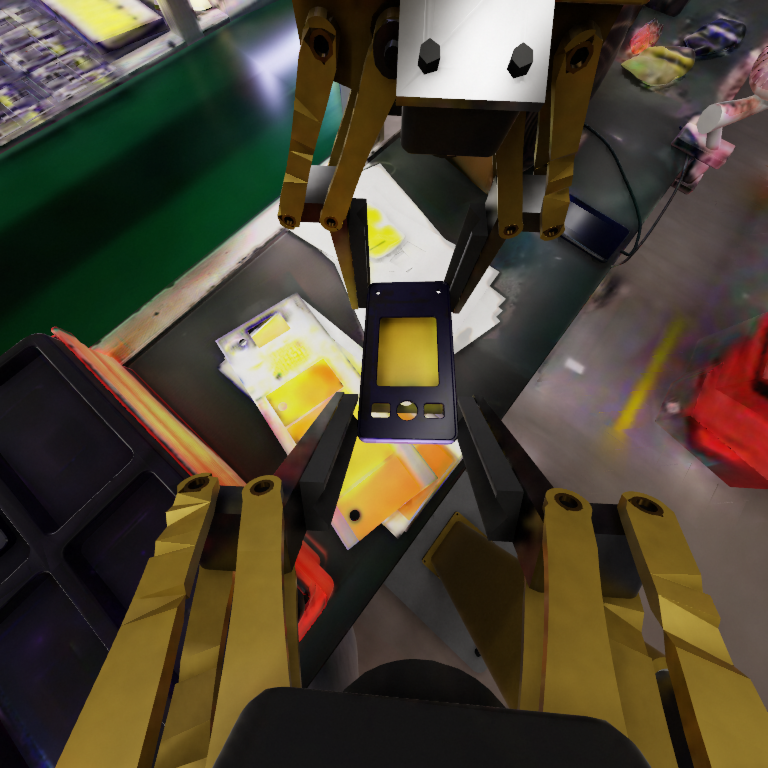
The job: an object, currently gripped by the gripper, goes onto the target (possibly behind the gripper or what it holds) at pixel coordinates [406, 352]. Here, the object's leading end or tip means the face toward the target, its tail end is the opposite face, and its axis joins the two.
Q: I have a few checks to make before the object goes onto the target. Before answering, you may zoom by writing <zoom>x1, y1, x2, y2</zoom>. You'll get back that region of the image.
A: <zoom>290, 270, 580, 560</zoom>
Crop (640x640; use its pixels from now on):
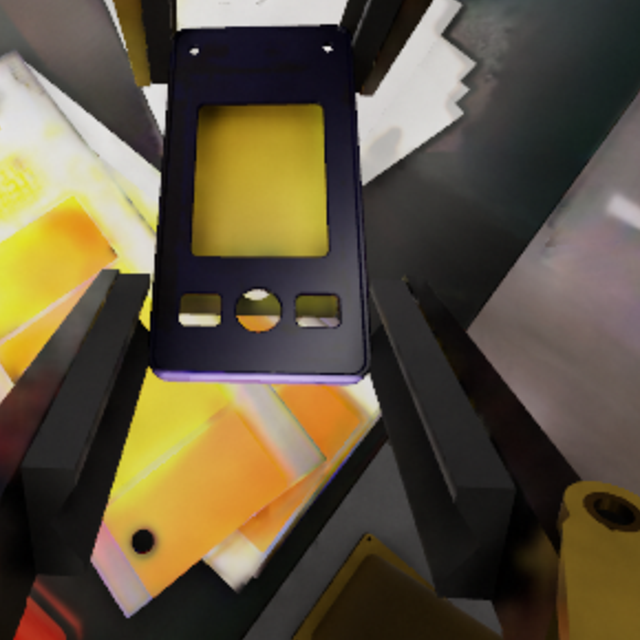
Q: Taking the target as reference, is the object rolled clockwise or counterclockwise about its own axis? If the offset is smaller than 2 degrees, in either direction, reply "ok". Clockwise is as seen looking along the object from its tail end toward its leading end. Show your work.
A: Across its leading end, its midline runs from (163, 191) to (358, 192)
Matched to the target, that would run from (163, 192) to (358, 191)
So it's rolled about 0°
Final answer: ok
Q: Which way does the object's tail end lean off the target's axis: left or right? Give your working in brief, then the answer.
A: Leading end at (259, 191)
10 mm back along its center line: (259, 173)
If it were straight, that would be at (262, 176)
The difference has a component of 3.7 px left
At about 3.92 px/mm, that's 3.7 / 3.92 = 0.9 mm
Its tail end leans asin(0.9 / 10) = 5° that way, so its leading end points right
Final answer: Left
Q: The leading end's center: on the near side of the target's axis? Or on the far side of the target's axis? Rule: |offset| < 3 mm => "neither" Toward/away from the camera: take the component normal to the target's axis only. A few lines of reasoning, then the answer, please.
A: Leading end at (259, 191), target at (256, 181)
Gap along the axis ≈ 11.6 mm
Pushed straight on, it lands at (255, 207)
Its miss has a component of 25.3 px to the near side
Scale that way ≈ 3.2 px/mm
Offset = 25.3 / 3.2 = 7.9 mm
Final answer: Near side
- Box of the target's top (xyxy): [172, 60, 338, 319]
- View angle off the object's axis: 28 degrees
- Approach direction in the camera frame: [-0.01, 0.29, 0.96]
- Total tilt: 7 degrees
